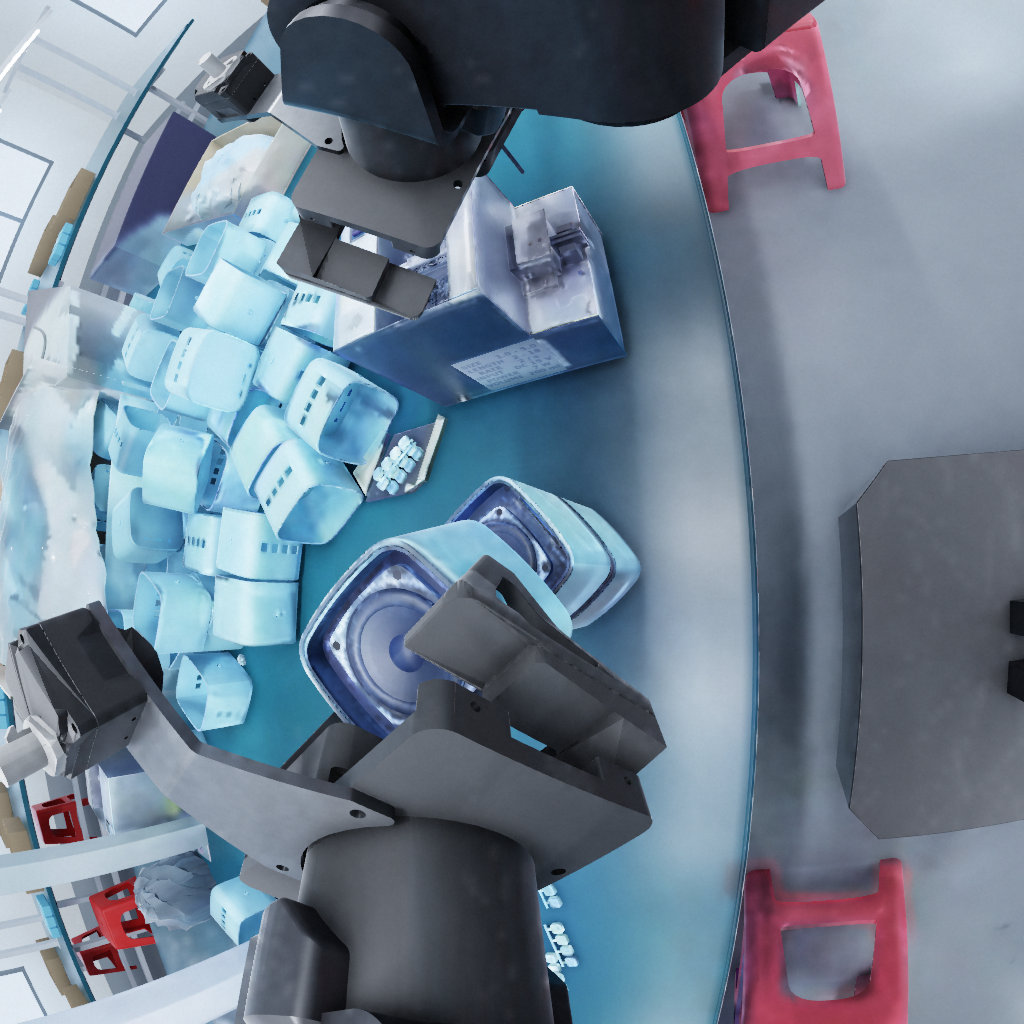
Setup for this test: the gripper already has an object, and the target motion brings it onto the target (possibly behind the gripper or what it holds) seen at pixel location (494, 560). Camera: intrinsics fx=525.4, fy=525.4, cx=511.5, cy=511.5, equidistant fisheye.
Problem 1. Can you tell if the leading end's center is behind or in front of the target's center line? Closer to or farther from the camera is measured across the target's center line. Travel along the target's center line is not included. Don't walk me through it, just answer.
in front
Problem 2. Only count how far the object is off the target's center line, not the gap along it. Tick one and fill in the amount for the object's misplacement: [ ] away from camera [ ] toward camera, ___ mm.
Toward camera, 13 mm
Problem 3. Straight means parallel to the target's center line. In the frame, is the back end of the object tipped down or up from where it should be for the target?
down
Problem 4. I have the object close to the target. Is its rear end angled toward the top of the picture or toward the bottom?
Bottom
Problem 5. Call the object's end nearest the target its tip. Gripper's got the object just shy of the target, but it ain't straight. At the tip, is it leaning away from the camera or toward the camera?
Away
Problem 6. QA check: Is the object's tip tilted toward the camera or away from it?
The tip is tilted 9° away from the camera.
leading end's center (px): x=472, y=620
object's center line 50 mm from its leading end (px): x=419, y=658
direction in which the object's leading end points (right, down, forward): [0.31, -0.08, 0.95]
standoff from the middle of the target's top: 44 mm
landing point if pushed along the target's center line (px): x=518, y=615
